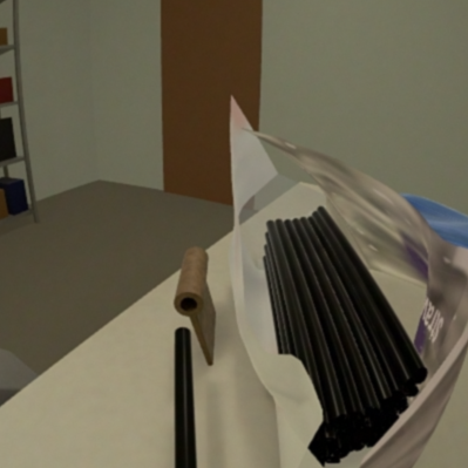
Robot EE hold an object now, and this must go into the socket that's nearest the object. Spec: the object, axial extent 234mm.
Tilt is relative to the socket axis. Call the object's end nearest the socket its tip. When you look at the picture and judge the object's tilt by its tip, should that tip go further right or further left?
The tip should go further right.
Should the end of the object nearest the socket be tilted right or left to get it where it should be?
right
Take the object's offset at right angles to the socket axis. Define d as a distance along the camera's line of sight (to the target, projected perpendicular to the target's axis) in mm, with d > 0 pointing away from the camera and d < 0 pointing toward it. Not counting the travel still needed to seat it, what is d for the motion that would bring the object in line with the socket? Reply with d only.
-2
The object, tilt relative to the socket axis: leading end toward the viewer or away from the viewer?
Toward
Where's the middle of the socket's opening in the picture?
x=188, y=304
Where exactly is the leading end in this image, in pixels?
x=182, y=332
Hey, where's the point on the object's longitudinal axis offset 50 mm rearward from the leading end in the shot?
x=184, y=413
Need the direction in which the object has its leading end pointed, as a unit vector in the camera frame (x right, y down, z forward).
[-0.03, -0.61, 0.79]
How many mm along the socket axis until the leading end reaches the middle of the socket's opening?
24 mm
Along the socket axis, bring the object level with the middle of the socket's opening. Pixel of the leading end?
x=187, y=306
